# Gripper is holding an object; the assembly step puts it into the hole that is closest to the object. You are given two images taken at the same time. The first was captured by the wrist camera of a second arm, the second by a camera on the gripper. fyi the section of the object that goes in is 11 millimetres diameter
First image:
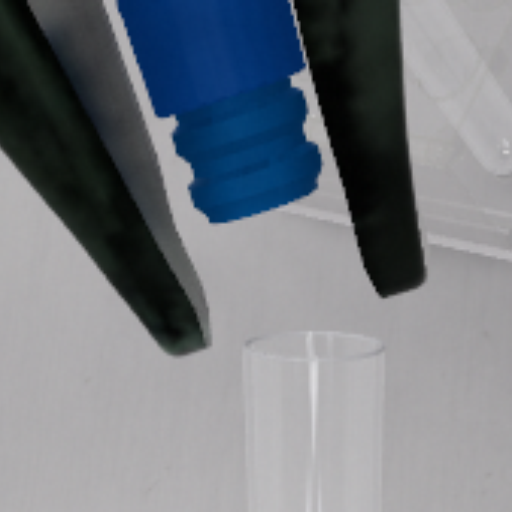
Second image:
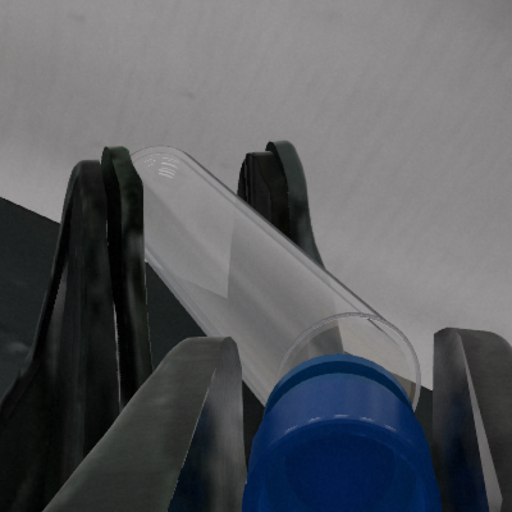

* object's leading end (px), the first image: x=263, y=205
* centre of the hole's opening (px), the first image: x=313, y=344
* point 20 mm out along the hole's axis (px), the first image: x=311, y=73
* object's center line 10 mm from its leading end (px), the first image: x=224, y=70
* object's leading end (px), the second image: x=338, y=419
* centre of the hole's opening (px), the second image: x=348, y=388
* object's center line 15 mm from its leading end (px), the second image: x=341, y=504
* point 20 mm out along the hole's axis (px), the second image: x=435, y=476
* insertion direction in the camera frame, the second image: [-0.27, -0.14, 0.95]
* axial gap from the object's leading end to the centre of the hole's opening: 10.5 mm
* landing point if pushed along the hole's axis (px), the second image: x=298, y=375
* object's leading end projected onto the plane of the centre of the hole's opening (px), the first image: x=267, y=340

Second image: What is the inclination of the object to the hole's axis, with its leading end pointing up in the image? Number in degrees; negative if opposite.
+2

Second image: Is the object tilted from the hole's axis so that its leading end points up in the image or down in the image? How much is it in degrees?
up, 2 degrees

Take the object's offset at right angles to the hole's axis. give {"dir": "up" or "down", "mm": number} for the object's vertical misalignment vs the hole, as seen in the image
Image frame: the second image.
{"dir": "up", "mm": 1.4}

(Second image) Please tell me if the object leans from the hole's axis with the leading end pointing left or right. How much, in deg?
right, 16 degrees

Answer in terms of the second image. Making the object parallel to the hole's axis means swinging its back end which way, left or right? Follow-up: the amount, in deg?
right, 16 degrees
